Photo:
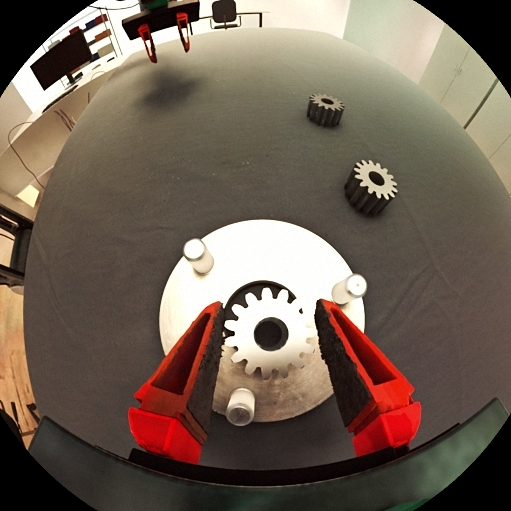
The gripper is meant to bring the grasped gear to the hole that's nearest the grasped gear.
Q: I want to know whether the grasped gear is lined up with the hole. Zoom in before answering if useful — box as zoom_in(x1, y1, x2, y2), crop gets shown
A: zoom_in(150, 230, 360, 440)
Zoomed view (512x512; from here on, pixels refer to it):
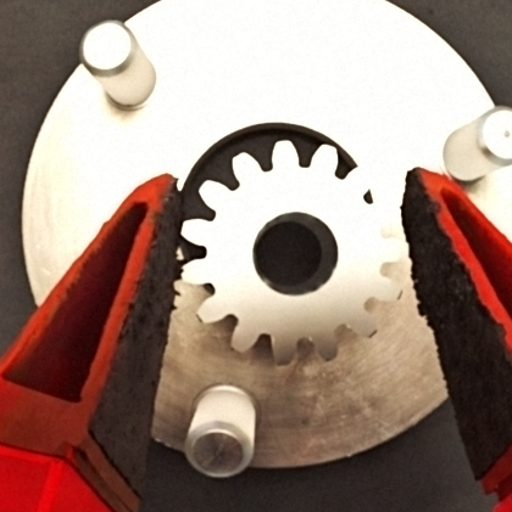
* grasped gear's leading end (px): (288, 253)
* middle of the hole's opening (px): (276, 218)
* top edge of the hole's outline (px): (275, 121)
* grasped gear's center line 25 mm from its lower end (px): (295, 253)
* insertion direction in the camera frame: [0.01, 0.34, 0.94]
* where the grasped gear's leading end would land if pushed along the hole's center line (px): (286, 252)
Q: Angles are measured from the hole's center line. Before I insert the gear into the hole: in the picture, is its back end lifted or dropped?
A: Lifted
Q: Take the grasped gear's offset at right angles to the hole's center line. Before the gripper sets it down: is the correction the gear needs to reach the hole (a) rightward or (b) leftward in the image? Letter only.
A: b
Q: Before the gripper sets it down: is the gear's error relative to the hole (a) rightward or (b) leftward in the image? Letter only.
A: a
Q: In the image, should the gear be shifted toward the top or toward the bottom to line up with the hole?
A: Toward the top
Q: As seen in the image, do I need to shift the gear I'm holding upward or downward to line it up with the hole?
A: upward
